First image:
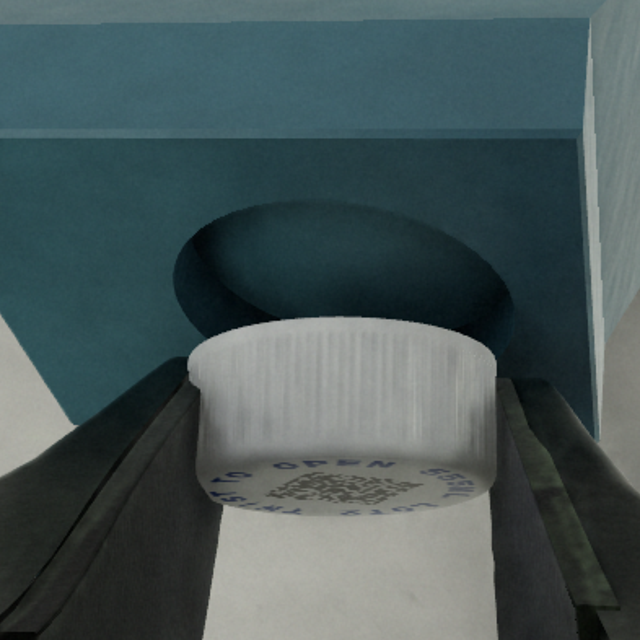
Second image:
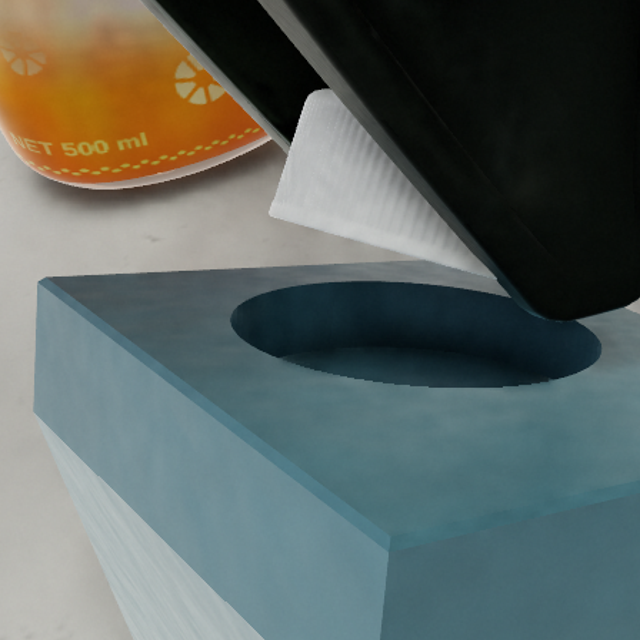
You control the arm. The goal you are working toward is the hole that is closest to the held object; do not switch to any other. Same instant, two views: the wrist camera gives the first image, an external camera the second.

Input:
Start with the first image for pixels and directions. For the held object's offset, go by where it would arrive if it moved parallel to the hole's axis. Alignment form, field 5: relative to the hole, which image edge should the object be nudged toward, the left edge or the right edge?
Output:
Left edge
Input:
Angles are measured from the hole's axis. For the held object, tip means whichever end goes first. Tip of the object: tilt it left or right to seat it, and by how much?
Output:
Right by 9°
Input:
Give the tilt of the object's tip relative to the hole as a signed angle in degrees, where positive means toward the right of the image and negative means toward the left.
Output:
-9°
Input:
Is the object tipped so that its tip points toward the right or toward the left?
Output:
Its tip points toward the left.
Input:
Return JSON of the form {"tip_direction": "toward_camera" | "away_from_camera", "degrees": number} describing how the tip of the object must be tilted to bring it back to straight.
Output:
{"tip_direction": "away_from_camera", "degrees": 14}
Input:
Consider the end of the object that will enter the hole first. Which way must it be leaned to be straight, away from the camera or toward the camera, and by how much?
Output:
Away from the camera, 14°
